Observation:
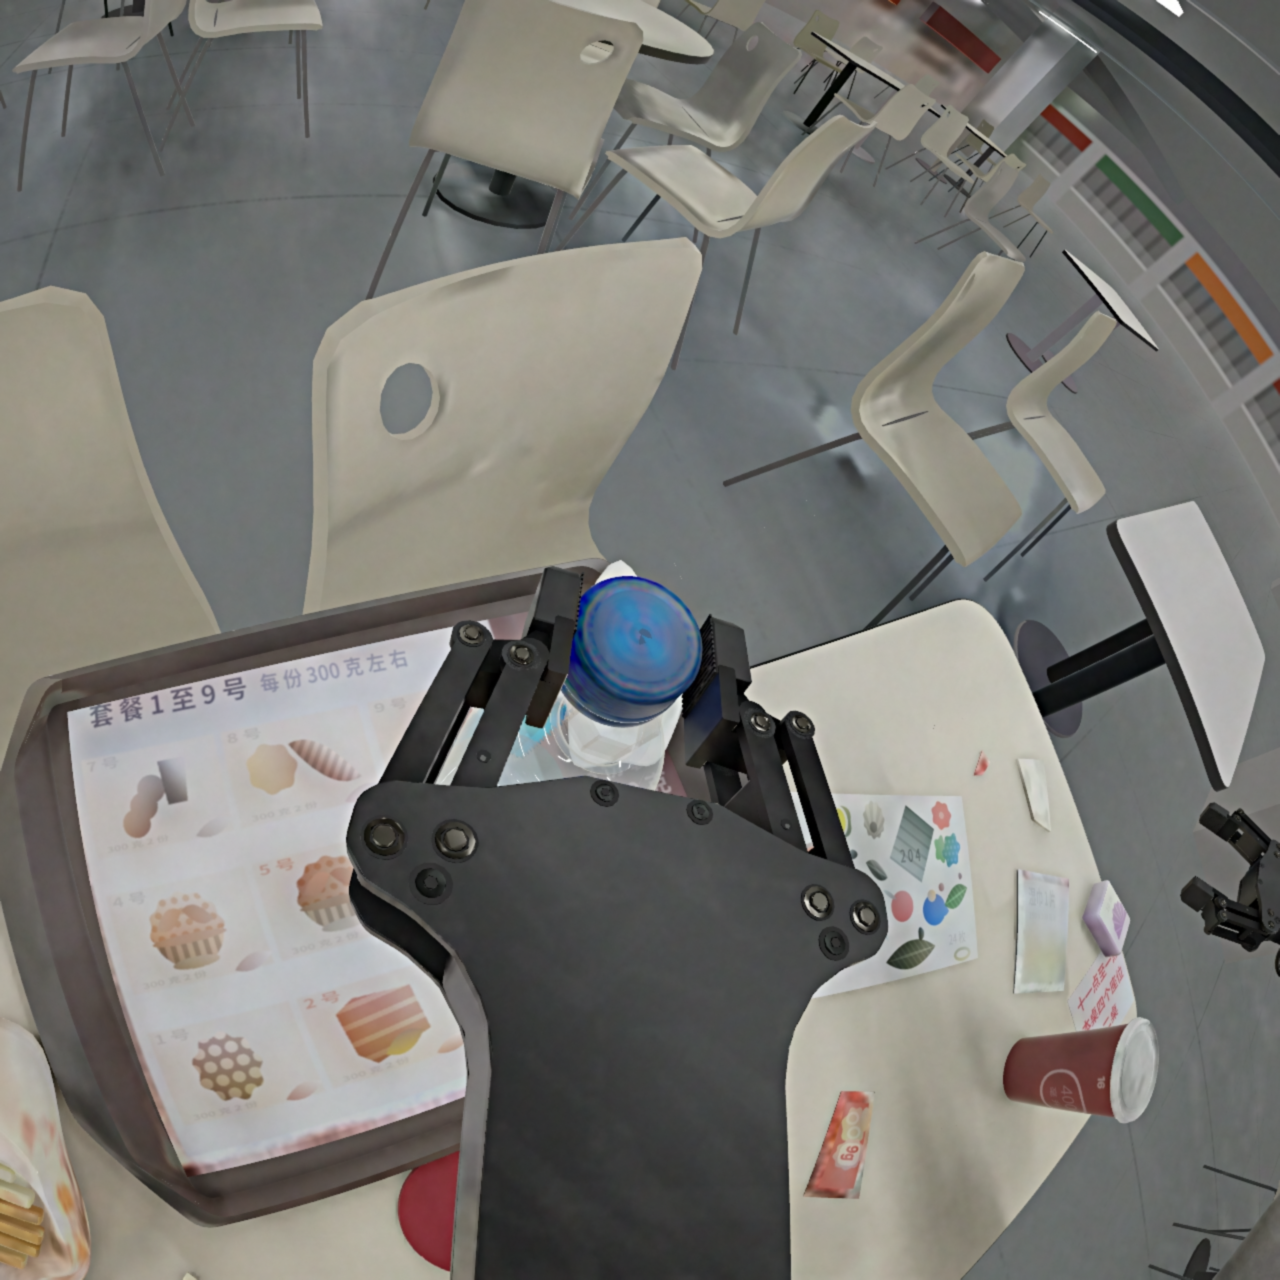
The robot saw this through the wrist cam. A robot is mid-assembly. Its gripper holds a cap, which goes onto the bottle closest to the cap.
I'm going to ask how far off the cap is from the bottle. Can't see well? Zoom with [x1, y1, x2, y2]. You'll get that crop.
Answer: [440, 570, 720, 850]
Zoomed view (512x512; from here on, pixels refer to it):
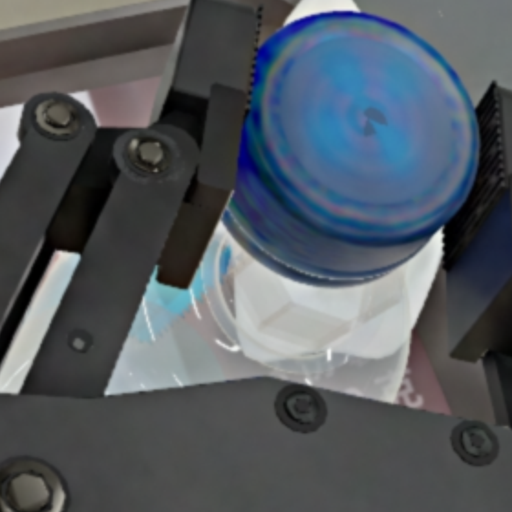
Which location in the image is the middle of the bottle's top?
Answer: (335, 246)
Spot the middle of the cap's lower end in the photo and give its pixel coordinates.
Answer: (320, 174)
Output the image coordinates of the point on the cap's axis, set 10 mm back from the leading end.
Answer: (347, 142)
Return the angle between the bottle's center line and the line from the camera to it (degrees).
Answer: 30
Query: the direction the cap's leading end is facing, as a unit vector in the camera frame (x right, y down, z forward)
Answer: [-0.36, 0.42, 0.84]
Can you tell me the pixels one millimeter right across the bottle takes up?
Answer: 6.1
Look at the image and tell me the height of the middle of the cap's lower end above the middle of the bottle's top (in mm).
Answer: 25.3
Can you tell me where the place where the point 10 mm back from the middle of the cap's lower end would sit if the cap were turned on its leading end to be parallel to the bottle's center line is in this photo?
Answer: (352, 145)
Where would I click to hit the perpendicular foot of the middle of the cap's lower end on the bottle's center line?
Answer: (410, 189)
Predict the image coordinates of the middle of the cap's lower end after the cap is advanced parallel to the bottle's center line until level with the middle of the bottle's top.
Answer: (254, 234)
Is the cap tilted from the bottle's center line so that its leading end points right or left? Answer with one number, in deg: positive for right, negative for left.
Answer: 4
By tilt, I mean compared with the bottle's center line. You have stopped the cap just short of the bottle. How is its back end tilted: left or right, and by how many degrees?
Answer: Left, 4°
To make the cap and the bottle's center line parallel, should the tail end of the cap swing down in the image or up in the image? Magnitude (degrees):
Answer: 1° down
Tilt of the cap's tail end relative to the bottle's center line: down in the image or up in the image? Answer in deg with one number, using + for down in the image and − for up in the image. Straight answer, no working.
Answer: -1
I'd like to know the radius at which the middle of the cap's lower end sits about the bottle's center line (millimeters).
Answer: 13.0
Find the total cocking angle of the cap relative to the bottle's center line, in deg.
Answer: 4
